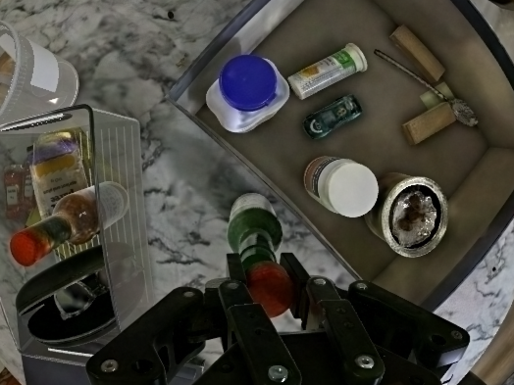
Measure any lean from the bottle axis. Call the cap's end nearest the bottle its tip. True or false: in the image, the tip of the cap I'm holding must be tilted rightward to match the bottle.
True
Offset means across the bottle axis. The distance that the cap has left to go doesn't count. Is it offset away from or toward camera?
Toward
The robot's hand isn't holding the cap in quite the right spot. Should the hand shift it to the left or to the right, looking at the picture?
It should shift it to the left.
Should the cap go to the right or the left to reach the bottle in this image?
The left
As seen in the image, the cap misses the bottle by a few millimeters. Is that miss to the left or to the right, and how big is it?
To the right, 2.9 mm
